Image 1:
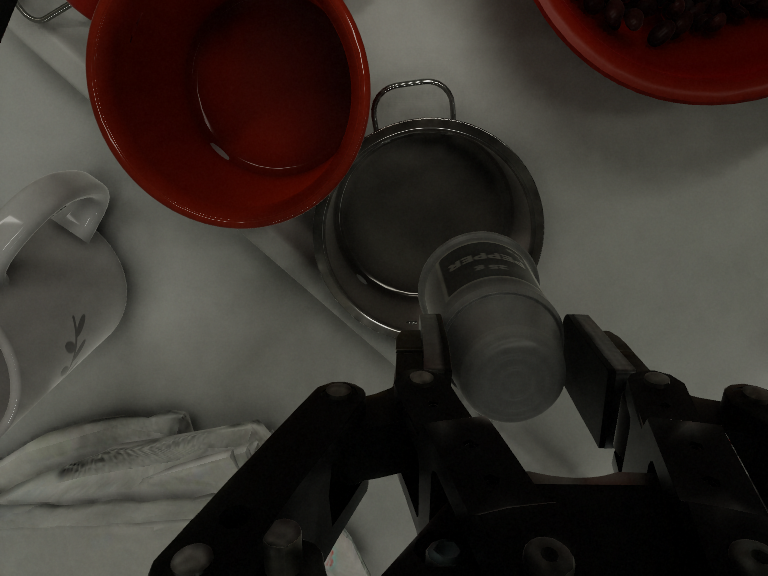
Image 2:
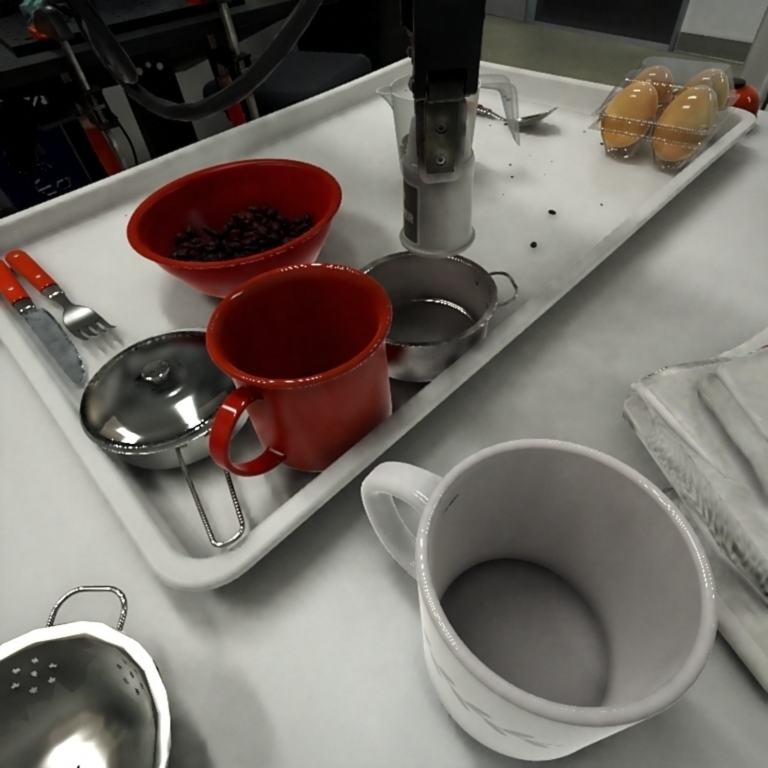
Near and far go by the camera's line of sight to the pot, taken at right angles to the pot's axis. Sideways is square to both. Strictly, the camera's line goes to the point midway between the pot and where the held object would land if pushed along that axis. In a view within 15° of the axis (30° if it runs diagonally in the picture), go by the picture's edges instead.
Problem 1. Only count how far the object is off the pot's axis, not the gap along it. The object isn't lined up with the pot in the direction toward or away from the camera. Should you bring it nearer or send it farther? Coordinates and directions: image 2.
Nearer
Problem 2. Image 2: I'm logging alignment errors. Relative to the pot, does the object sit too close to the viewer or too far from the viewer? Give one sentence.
It sits too far from the viewer.
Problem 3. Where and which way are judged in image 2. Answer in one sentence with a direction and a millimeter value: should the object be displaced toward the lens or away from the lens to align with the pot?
It should be displaced 18.1 mm toward the lens.
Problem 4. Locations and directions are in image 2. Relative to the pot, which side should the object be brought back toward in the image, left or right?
Left
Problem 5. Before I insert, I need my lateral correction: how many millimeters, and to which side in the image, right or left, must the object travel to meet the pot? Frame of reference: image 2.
11.7 mm, left
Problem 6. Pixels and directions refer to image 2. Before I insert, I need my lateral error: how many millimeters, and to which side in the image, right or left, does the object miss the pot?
11.7 mm, right
